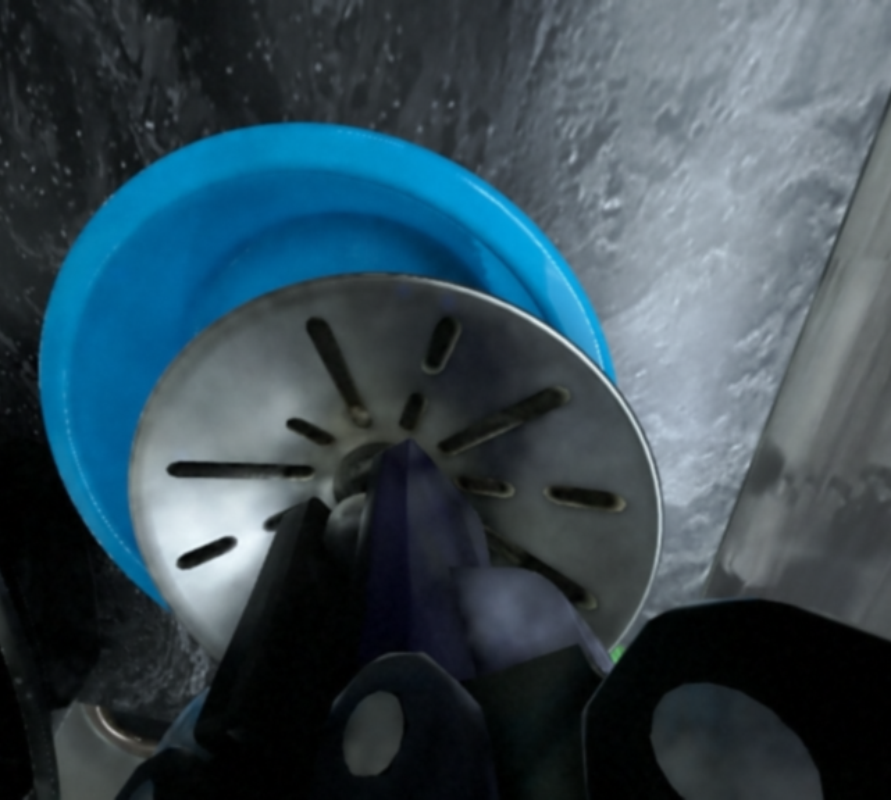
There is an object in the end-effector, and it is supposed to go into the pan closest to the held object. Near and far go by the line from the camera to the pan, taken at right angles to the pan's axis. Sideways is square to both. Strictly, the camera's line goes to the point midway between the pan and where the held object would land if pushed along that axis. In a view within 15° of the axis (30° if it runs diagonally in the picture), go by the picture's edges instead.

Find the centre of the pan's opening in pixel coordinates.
[300, 459]
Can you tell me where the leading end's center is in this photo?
[385, 486]
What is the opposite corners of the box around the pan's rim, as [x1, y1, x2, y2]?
[64, 170, 582, 657]
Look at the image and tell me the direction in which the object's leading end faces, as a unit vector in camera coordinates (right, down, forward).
[0.14, -0.33, 0.93]
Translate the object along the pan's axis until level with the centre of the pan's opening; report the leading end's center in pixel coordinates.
[386, 482]
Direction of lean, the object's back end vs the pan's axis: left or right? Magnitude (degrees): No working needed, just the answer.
Right, 1 degree
